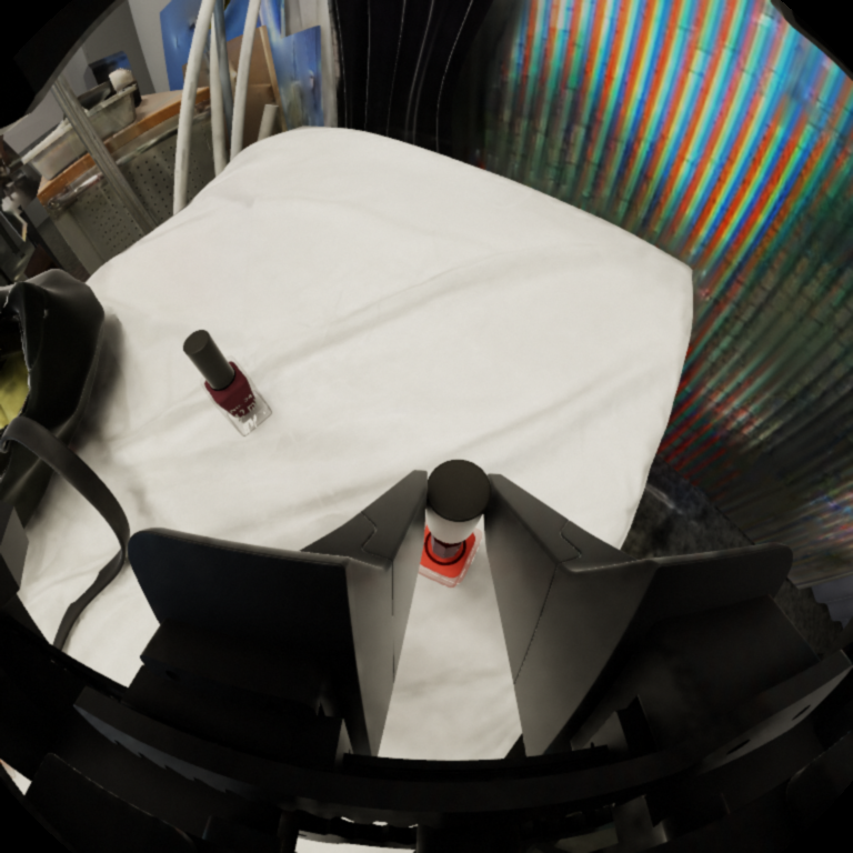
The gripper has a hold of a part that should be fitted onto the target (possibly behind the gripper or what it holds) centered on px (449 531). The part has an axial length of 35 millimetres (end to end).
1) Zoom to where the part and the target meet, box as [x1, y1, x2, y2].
[400, 460, 520, 580]
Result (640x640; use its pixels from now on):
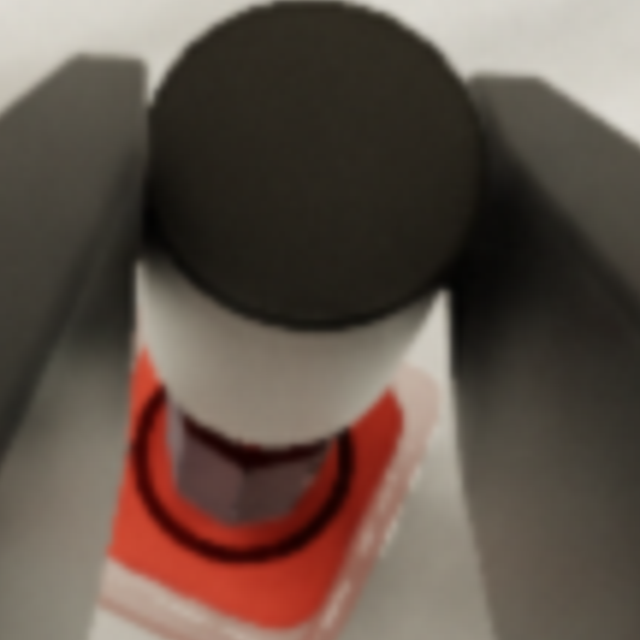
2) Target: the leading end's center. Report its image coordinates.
(276, 317)
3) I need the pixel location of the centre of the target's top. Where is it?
(263, 379)
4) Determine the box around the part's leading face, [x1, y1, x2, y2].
[143, 190, 407, 446]
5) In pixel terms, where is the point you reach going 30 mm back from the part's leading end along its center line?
(308, 184)
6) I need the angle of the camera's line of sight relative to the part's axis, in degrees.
13.1°
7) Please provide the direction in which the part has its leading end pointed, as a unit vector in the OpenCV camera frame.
[0.01, 0.45, 0.89]
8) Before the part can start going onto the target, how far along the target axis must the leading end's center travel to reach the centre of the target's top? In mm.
Can't tell exactly when looking along the axis: roughly 0 to 12 mm. A look from the side would help.
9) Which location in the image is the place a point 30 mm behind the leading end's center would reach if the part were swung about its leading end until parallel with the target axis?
(311, 179)
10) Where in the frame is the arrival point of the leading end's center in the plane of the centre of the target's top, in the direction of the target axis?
(268, 346)
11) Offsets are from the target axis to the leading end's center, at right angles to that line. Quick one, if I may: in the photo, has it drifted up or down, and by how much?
Up, 2.3 mm
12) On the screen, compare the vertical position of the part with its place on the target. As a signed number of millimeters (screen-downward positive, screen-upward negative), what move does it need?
+2.3 mm
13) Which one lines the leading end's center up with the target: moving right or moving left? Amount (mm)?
Left, 0.4 mm
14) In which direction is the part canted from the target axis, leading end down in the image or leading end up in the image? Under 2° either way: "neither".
neither
